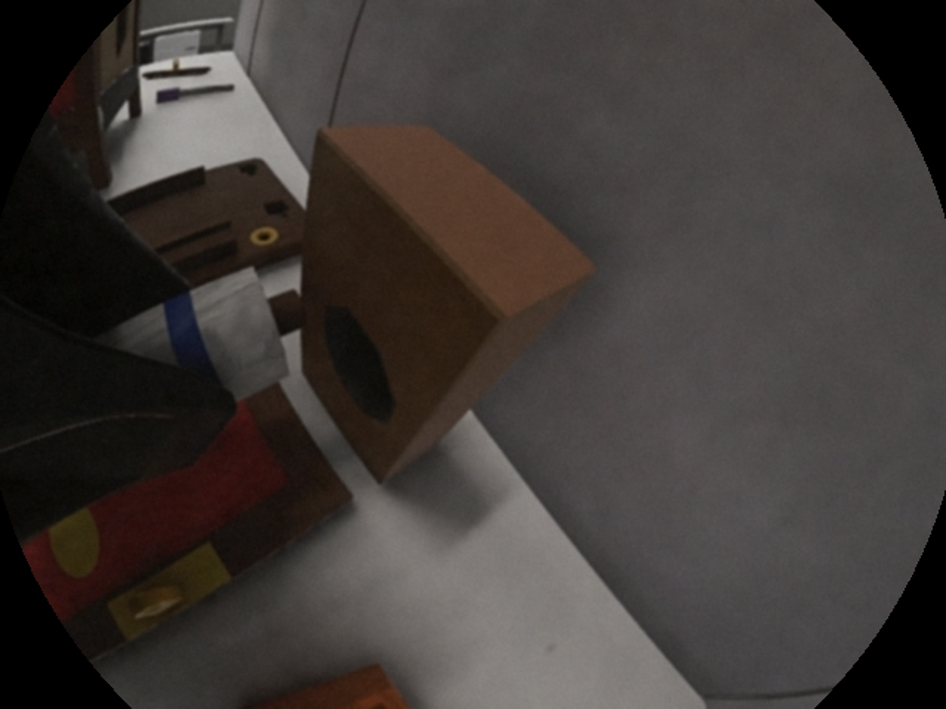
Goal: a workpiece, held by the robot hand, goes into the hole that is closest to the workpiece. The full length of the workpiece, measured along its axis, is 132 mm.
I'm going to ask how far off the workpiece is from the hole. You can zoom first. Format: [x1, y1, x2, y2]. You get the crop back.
[70, 90, 460, 480]
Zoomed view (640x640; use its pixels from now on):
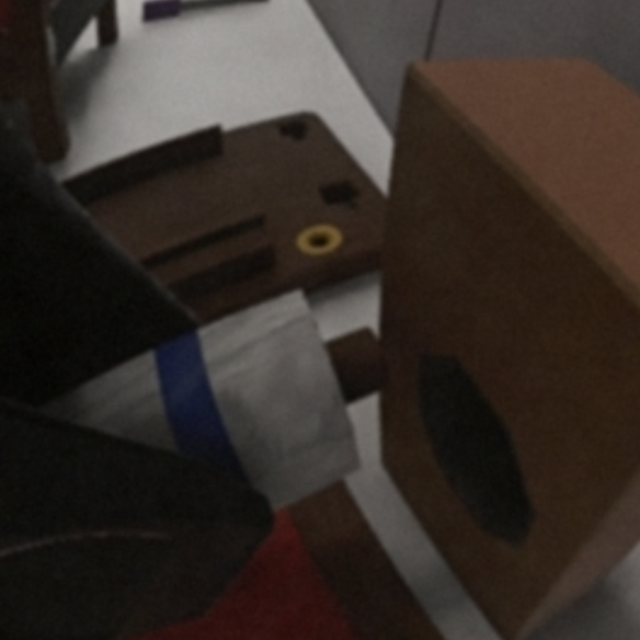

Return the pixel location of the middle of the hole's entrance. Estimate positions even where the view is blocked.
(468, 453)

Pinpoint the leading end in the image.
(378, 356)

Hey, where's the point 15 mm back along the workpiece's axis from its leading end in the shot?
(277, 398)

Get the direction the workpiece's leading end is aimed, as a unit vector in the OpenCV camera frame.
[0.71, -0.39, 0.58]

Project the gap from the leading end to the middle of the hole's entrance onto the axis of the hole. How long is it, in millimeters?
6 mm

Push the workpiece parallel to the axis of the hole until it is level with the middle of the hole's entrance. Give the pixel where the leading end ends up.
(417, 341)

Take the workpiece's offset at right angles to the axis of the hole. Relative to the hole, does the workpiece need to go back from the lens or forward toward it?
Forward toward the lens, 1 mm.

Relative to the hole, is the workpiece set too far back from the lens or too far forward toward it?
Too far back from the lens, 1 mm.

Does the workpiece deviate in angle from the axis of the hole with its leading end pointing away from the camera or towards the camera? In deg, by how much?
4° towards
